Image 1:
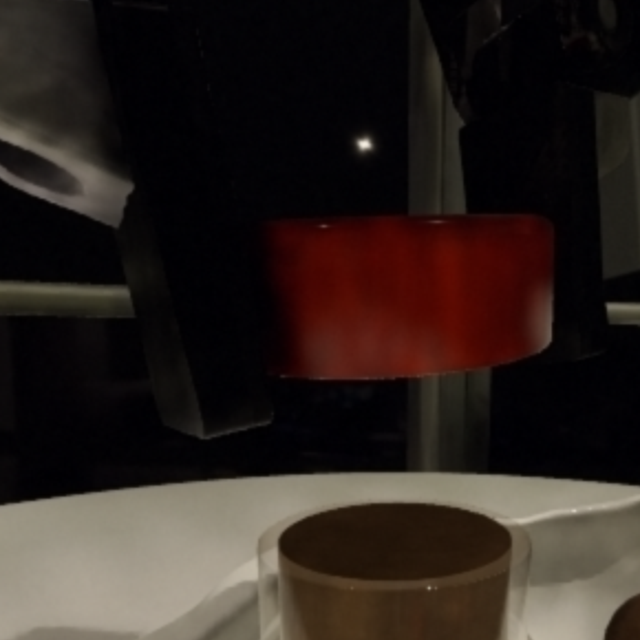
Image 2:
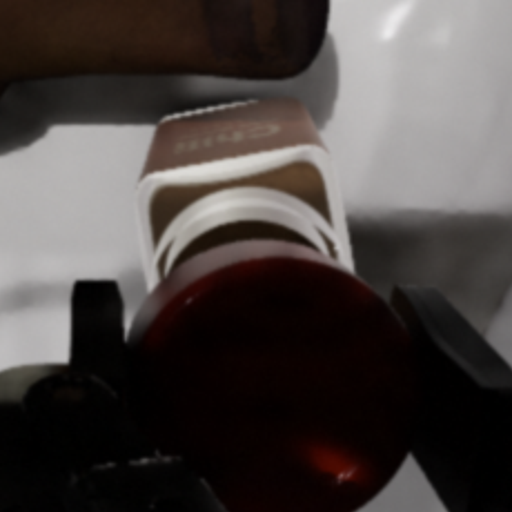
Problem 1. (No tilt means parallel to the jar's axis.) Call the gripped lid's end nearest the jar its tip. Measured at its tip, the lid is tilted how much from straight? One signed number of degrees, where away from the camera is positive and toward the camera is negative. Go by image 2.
+6°
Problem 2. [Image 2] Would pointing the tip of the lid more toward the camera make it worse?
No
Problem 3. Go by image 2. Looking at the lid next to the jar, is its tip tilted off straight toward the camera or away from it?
Its tip is tilted off away from the camera.
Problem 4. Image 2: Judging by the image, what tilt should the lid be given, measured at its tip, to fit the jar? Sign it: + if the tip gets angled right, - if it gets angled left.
9°
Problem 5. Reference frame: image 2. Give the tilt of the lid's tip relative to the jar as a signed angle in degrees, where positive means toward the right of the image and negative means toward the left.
-9°
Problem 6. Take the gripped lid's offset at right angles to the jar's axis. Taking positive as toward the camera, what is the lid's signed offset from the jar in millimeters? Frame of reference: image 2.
-2.0 mm
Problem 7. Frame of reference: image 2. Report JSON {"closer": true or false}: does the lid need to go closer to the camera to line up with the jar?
{"closer": true}
